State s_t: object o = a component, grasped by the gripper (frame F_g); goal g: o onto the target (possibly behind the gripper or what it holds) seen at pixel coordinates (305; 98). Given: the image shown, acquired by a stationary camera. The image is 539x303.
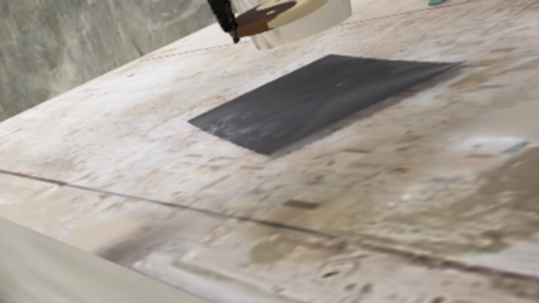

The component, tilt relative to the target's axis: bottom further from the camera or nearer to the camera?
further
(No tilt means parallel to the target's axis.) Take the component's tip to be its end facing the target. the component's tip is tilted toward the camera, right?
no
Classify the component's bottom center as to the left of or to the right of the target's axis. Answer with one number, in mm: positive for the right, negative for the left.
0.0
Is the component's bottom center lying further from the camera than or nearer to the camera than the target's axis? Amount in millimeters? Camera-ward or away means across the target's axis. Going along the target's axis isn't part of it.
Unclear from this view: probably between 9.0 mm nearer and 1.0 mm further. I'd look again from closer, or from another side.
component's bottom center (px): (279, 16)
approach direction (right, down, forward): [0.35, 0.86, 0.37]
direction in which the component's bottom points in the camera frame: [0.35, 0.83, 0.44]
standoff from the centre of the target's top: 33.9 mm
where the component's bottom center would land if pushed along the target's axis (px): (305, 98)
